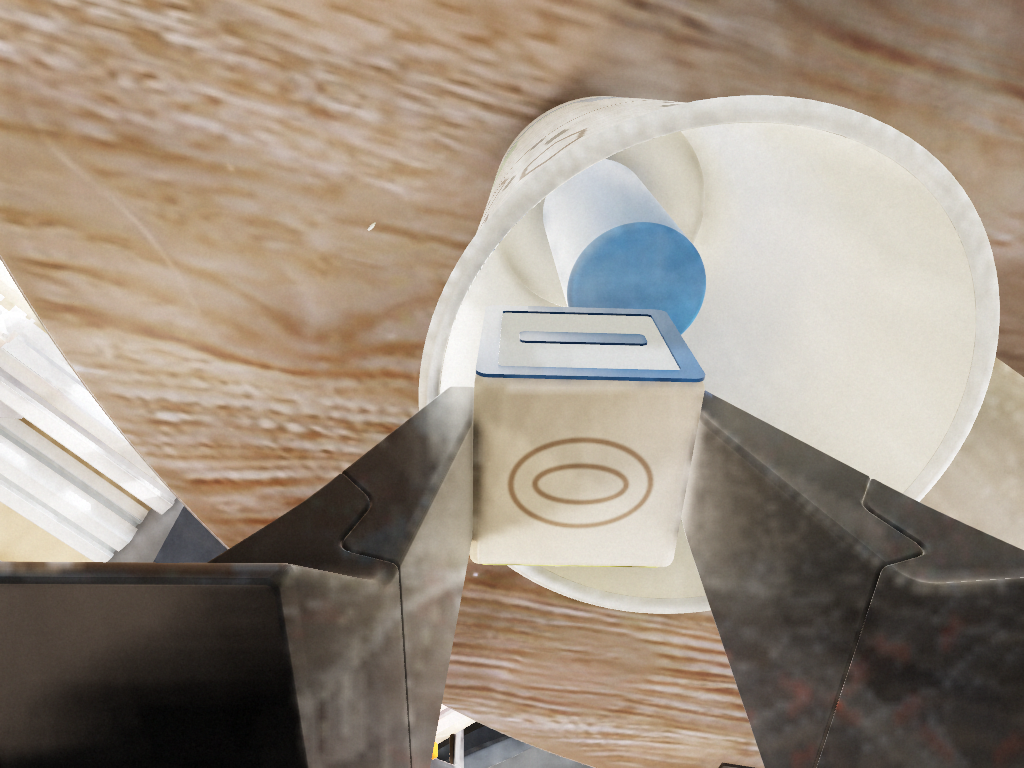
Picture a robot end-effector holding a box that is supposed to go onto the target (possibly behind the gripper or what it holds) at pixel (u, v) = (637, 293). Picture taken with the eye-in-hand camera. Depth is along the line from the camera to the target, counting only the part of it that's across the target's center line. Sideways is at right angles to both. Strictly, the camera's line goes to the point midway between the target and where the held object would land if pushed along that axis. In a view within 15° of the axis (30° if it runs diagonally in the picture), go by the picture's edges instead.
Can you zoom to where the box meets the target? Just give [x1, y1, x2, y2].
[350, 110, 900, 660]
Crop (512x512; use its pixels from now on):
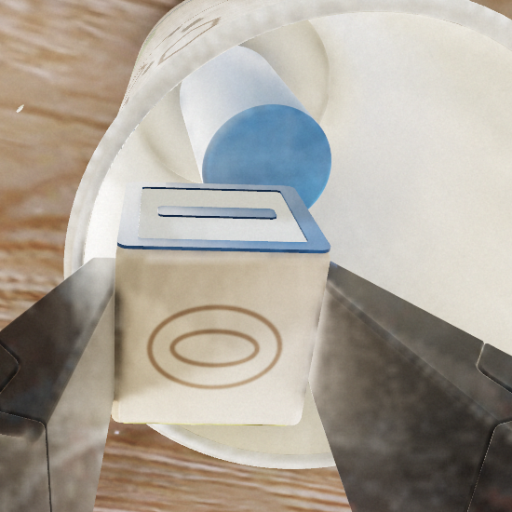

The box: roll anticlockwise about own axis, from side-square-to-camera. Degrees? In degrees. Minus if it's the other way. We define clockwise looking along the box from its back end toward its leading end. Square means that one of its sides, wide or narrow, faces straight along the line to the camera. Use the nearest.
-14.3

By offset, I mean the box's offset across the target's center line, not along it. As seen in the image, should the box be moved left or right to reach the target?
Right

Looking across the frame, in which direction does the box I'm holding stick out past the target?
To the left.

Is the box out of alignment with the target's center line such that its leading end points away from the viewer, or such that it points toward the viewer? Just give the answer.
away

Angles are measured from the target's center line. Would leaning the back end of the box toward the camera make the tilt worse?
Yes

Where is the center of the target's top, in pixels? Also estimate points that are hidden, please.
(267, 170)

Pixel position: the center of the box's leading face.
(202, 262)

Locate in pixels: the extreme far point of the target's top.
(286, 225)

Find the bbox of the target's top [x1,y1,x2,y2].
[202, 105, 332, 229]

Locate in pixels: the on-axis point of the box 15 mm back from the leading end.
(210, 303)

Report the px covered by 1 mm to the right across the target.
4.5

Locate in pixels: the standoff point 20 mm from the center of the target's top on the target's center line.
(287, 208)

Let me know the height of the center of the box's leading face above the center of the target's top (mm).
33

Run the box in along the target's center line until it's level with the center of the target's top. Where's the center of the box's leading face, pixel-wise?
(185, 189)

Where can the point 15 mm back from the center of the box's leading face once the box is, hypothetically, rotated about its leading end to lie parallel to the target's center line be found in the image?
(213, 307)
